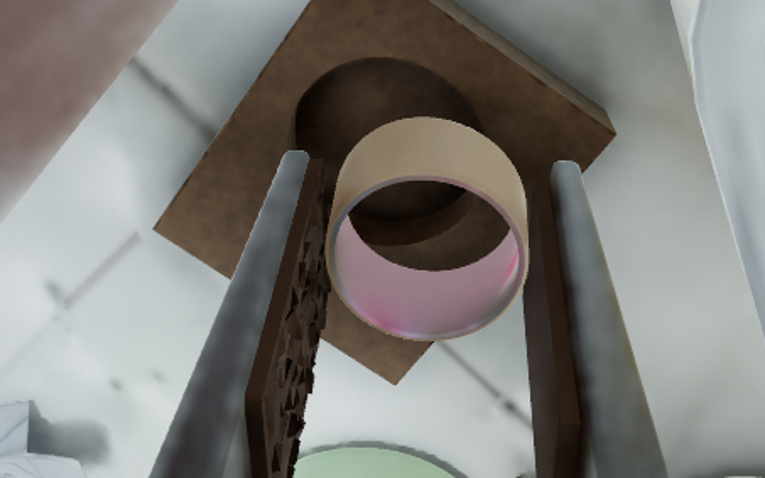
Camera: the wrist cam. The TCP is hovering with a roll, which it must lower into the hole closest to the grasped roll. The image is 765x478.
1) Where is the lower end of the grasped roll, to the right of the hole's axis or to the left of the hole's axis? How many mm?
8.5 mm right

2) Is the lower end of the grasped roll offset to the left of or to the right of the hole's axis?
right

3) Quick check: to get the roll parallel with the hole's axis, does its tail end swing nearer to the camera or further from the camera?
nearer

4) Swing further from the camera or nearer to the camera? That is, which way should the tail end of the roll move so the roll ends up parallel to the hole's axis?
nearer

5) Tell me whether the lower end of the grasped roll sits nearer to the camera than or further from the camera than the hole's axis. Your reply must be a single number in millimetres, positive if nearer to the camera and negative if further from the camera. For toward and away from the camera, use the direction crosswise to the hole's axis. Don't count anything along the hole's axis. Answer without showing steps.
-1.4

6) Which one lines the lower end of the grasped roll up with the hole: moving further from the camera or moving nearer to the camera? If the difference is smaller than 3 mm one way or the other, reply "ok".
ok
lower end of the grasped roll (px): [430, 200]
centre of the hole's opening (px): [386, 154]
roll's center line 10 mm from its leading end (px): [428, 234]
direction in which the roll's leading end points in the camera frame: [0.09, -0.44, 0.89]
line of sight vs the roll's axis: 32 deg
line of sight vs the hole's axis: 23 deg
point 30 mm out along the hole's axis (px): [373, 231]
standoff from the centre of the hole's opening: 14.1 mm
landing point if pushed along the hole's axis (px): [432, 166]
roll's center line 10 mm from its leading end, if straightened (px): [429, 228]
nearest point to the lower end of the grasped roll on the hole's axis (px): [381, 187]
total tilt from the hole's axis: 7 deg
